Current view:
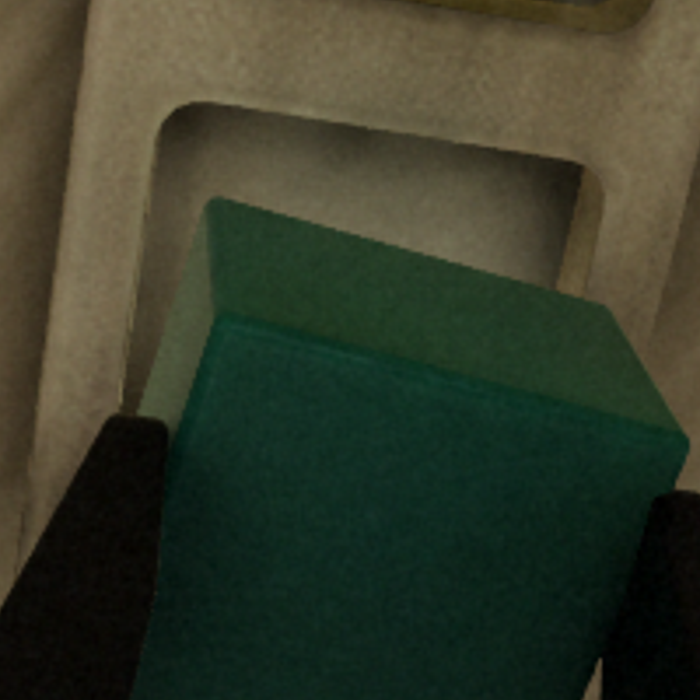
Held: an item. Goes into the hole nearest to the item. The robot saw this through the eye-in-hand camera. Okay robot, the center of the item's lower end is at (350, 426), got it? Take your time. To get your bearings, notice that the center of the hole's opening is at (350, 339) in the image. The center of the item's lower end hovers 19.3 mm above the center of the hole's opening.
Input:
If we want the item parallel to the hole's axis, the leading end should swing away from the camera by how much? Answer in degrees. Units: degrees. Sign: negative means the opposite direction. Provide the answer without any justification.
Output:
2
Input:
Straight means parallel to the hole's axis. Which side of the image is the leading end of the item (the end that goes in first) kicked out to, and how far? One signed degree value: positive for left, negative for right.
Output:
4°
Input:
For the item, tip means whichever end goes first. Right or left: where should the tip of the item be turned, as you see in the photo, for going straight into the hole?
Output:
right
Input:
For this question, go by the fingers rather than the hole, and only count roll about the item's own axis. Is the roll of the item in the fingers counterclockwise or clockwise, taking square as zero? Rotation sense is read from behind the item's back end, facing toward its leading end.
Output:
Clockwise
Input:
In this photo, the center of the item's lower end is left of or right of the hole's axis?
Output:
Left
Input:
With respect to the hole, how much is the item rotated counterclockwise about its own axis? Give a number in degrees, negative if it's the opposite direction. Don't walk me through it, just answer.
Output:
-8
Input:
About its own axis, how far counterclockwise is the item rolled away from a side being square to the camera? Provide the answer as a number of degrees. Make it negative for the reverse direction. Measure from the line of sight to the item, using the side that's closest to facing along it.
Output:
-30
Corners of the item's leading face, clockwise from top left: (207, 188), (614, 303), (478, 638), (92, 546)
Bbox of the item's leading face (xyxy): [92, 188, 614, 638]
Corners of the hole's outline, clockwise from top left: (161, 92), (614, 167), (521, 563), (100, 502)
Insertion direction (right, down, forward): [-0.03, -0.33, 0.94]
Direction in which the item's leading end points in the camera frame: [-0.09, -0.36, 0.93]
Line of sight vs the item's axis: 27 degrees
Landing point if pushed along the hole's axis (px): (343, 339)
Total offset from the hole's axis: 0.6 mm
